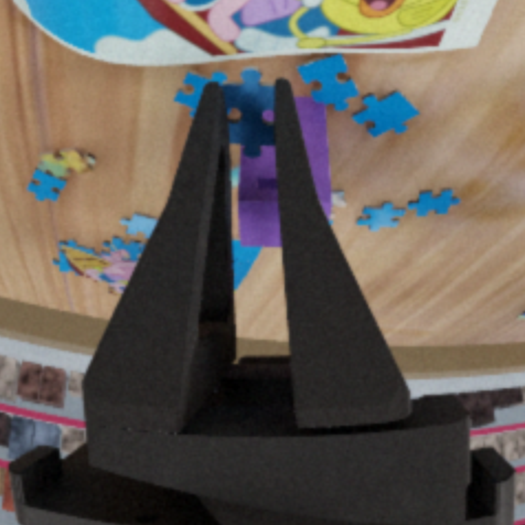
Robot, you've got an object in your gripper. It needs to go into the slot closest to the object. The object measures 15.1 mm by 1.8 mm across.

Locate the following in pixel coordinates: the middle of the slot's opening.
(285, 183)
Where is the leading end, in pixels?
(252, 156)
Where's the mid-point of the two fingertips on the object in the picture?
(249, 87)
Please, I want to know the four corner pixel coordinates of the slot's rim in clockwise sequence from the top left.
(256, 177), (313, 178), (314, 189), (256, 188)
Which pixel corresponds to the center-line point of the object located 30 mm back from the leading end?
(251, 67)
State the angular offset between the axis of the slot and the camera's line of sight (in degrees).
35°
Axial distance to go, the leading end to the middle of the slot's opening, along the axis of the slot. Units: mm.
12 mm
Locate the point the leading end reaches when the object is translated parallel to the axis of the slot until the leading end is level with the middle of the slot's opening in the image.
(252, 180)
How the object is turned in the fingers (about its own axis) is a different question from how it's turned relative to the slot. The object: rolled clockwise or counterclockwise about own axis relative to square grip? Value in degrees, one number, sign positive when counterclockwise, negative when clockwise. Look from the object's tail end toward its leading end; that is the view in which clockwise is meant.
-1
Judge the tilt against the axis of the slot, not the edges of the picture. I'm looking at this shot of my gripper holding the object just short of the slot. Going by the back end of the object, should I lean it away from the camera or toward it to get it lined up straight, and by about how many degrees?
Toward the camera, 9°
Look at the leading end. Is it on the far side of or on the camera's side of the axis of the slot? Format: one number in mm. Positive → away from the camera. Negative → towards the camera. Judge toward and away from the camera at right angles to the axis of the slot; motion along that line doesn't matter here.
+1
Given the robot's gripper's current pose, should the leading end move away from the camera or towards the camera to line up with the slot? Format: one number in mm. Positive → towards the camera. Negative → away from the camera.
+1
